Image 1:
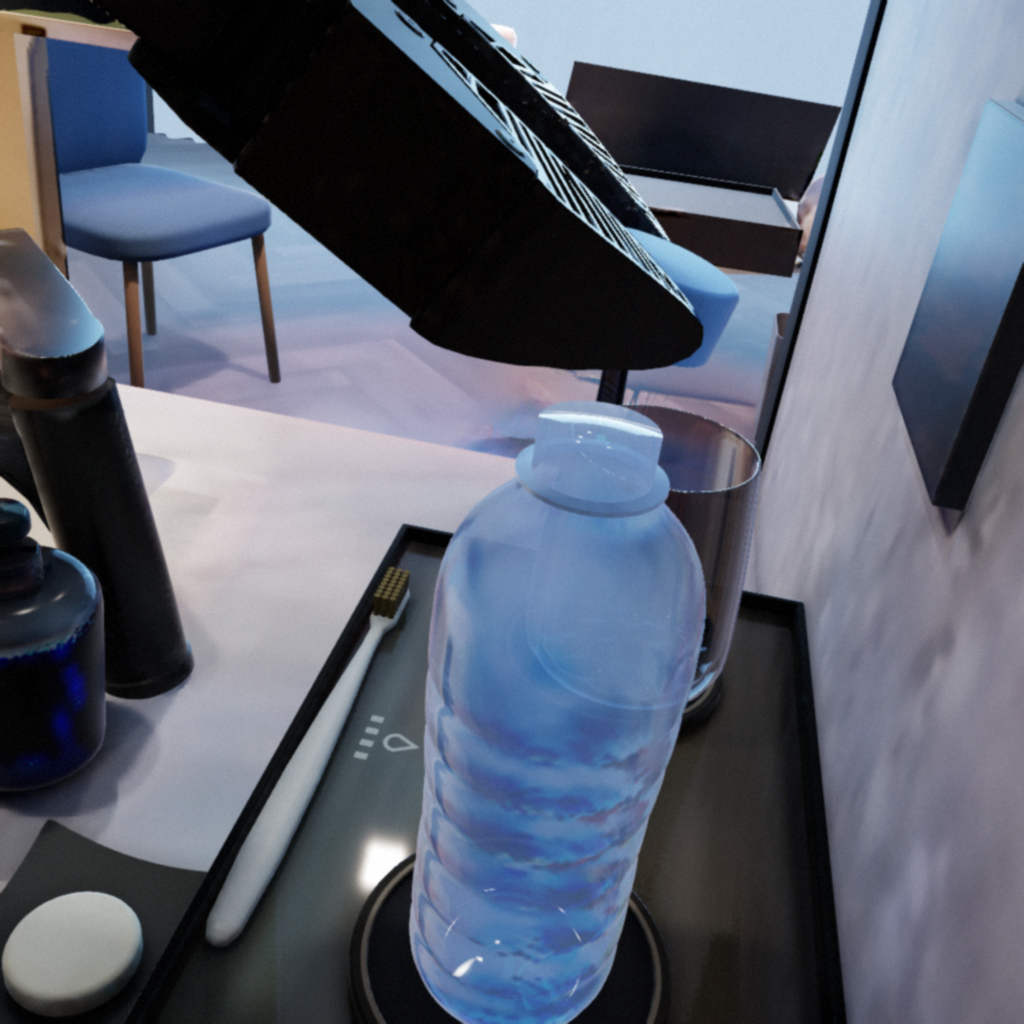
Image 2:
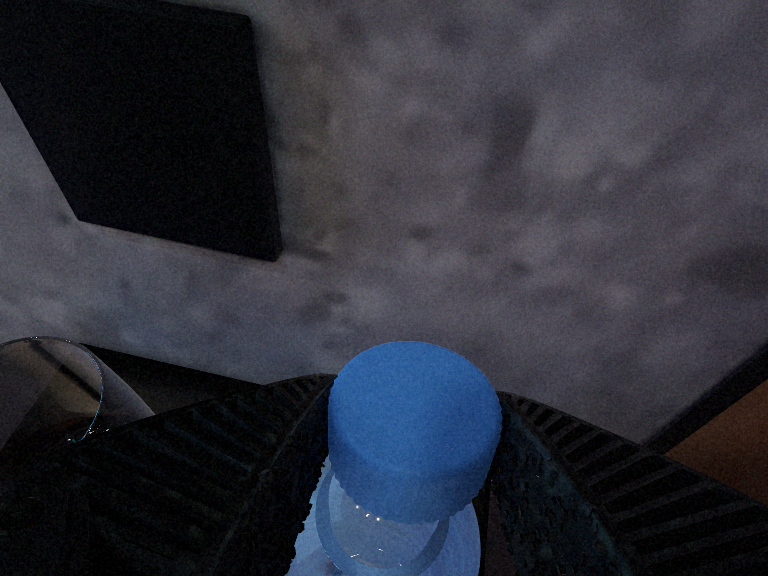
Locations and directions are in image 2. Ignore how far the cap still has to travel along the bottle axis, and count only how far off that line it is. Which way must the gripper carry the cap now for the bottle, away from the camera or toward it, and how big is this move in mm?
Toward the camera, 3.2 mm.

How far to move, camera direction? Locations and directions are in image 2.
3.2 mm toward the camera.

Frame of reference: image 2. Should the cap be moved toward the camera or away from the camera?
toward the camera

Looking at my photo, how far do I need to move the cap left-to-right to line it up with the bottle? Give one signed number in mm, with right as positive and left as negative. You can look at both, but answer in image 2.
-2.2 mm

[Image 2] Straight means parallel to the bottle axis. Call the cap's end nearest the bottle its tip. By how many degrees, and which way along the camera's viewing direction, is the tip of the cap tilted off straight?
14° toward the camera
